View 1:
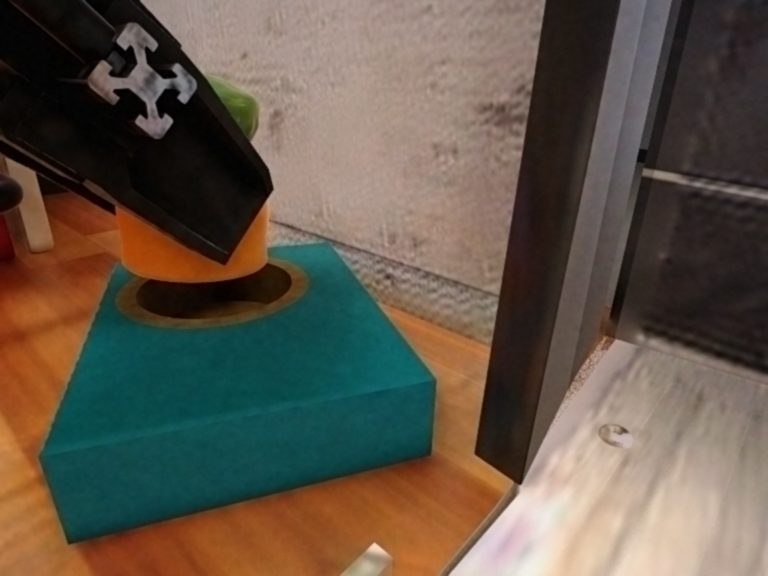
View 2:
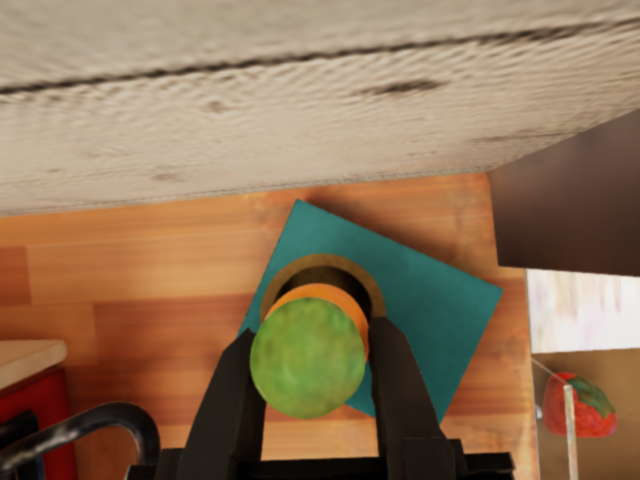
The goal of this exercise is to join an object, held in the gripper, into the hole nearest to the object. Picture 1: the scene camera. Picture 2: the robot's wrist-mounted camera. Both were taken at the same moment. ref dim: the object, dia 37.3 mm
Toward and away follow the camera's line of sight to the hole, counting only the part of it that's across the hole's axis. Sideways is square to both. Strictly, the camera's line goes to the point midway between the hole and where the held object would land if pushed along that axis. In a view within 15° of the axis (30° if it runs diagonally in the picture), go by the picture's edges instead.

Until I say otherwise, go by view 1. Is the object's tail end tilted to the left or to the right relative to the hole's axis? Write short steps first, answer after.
Leading end at (198, 260)
10 mm back along its center line: (196, 224)
If it were straight, that would be at (193, 225)
The difference has a component of 3.6 px to the right
At about 4.02 px/mm, that's 3.6 / 4.02 = 0.9 mm
Its tail end leans asin(0.9 / 10) = 5° that way, so its leading end points to the left
Final answer: right
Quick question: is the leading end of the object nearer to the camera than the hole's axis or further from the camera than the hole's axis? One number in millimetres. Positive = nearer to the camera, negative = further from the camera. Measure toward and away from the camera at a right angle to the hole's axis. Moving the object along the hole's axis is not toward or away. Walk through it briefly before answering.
View 1: leading end at (198, 260), hole at (217, 285)
View 2: leading end at (318, 331), hole at (322, 316)
Let g be the gap along the axis, d the offset away from view 1's camera, and s the offset to the right in view 1
s ≈ -4.0 mm
In view 1 it looks 7.2 mm out along the axis: 0.92 g + 0.38 d + 0.01 s = 7.2
In view 2 it looks -0.1 mm across the axis (right is positive): -0.99 d + 0.15 s = -0.1
Solving: g = 8.1 mm, d = -0.5 mm
Final answer: 0.5
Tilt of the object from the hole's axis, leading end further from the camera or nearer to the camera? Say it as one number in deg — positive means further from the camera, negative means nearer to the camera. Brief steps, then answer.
If it were straight, the object would be seen about 70° from end-on
It's seen about 73° from end-on
Its tail end leans 73 - 70 = 3° further from the camera, so its leading end points nearer to the camera
Final answer: -3
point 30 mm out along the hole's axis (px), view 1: (203, 178)
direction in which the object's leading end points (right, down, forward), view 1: [-0.09, 0.94, 0.34]
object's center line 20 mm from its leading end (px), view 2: (314, 341)
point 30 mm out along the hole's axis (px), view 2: (317, 337)
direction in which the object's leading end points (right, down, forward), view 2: [0.07, 0.08, 0.99]
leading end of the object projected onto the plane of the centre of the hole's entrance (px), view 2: (320, 325)
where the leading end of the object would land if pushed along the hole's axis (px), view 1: (202, 287)
